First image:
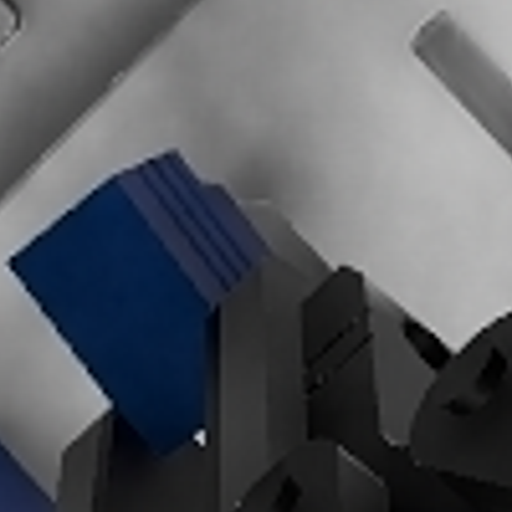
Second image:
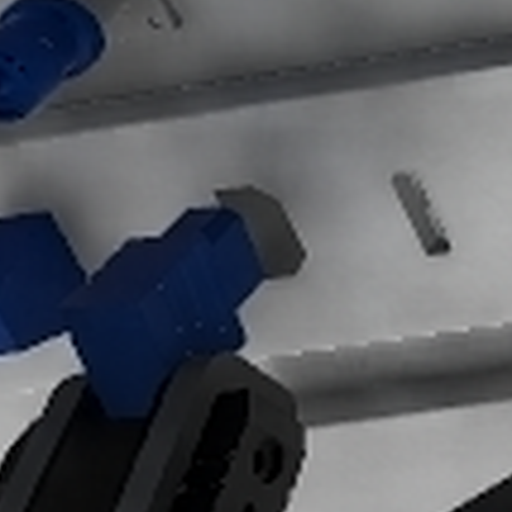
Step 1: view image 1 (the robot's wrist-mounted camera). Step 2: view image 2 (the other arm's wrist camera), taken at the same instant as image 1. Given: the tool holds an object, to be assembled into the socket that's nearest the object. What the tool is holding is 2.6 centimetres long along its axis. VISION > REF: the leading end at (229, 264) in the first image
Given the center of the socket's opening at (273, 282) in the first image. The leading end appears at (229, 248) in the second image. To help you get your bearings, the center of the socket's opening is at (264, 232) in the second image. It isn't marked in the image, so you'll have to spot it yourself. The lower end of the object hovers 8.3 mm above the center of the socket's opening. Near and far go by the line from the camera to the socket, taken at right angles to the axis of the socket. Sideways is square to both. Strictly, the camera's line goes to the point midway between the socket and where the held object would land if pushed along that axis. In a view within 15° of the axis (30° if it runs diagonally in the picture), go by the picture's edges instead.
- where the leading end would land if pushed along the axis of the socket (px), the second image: (261, 214)
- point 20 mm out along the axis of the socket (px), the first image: (208, 327)
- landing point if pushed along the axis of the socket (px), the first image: (255, 247)
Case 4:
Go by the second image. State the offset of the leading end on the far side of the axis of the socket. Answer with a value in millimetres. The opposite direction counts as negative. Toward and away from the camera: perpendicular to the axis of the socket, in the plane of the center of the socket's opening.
-2.9
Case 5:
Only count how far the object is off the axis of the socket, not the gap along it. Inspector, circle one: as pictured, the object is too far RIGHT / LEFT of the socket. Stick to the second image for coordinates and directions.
Left
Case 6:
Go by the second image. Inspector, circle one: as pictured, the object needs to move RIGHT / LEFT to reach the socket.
Right
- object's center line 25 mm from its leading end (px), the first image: (138, 319)
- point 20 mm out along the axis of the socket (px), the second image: (185, 316)
